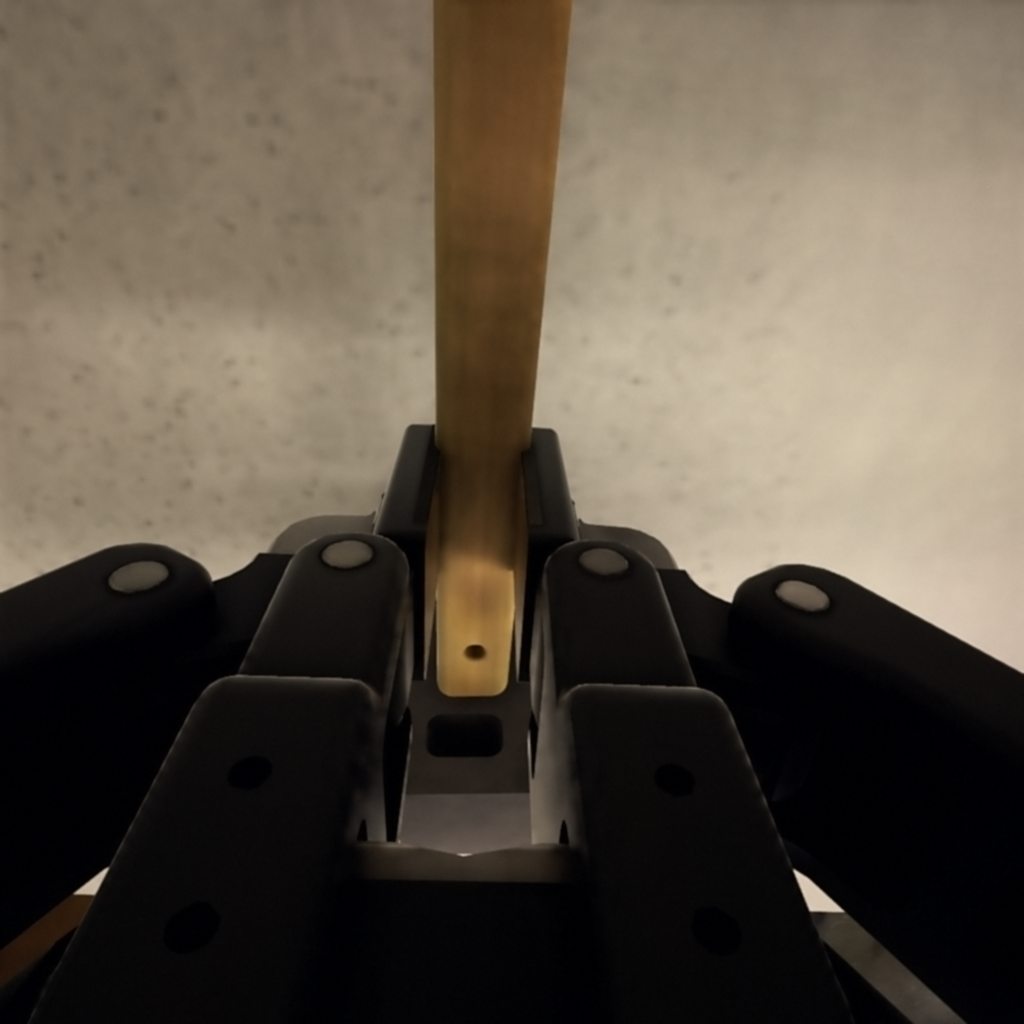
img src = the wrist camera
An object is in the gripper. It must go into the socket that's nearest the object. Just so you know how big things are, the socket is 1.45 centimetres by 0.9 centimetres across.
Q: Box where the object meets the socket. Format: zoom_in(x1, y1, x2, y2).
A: zoom_in(270, 450, 650, 830)
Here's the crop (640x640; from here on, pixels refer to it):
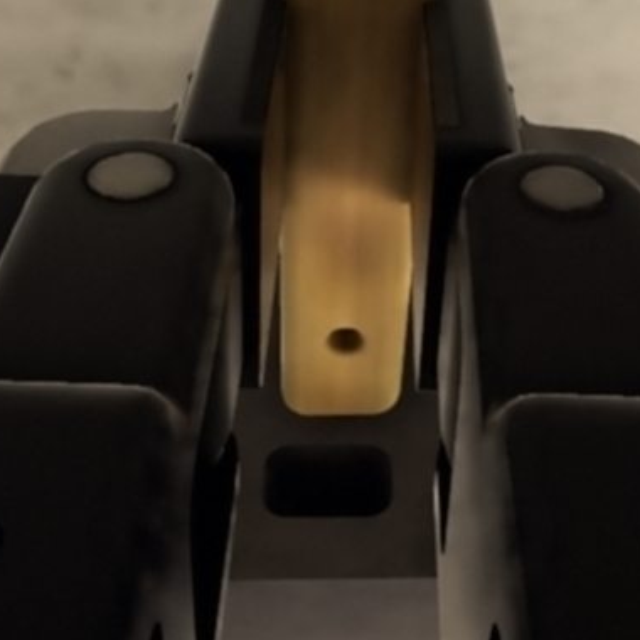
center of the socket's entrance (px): (328, 480)
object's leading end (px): (340, 396)
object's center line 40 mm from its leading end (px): (353, 107)
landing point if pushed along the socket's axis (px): (339, 426)

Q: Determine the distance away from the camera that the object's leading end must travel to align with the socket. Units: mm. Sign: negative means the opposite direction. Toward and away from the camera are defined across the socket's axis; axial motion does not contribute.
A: -7

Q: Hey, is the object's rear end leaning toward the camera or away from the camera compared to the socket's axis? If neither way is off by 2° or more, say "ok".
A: away

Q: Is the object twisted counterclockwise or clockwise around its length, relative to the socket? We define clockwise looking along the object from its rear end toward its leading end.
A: counterclockwise

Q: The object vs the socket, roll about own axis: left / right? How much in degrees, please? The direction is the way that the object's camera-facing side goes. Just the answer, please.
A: right, 2°

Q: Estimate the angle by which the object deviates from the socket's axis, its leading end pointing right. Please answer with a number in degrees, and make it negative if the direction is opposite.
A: -1

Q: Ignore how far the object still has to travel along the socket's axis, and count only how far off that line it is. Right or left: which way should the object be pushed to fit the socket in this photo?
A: It should be pushed to the left.

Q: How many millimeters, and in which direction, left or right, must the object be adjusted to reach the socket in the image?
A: 1 mm, left
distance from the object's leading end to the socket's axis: 7 mm
